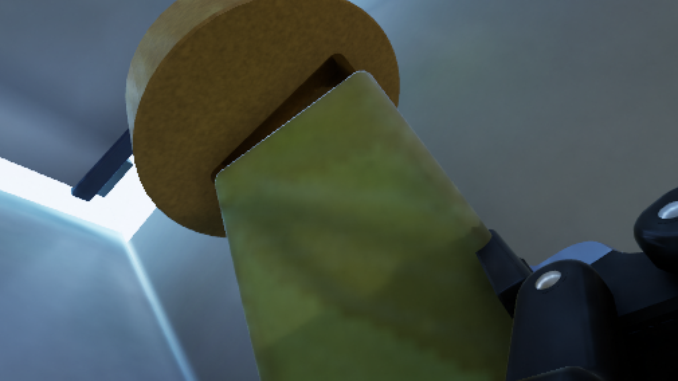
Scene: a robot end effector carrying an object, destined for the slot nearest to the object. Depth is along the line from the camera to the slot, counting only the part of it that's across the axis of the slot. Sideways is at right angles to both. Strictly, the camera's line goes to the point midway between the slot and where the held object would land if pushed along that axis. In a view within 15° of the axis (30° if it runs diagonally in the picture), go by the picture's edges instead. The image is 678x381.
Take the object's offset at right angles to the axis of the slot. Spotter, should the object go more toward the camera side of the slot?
No
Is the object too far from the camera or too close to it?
Too close to the camera, by 4.6 mm.
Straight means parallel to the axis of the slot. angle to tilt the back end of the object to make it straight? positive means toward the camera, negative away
+9.9°
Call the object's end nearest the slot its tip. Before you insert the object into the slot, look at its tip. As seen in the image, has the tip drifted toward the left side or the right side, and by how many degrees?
The right side, 11.4 degrees
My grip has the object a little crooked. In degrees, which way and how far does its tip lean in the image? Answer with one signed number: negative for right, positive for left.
-11.4°
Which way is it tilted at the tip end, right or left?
right
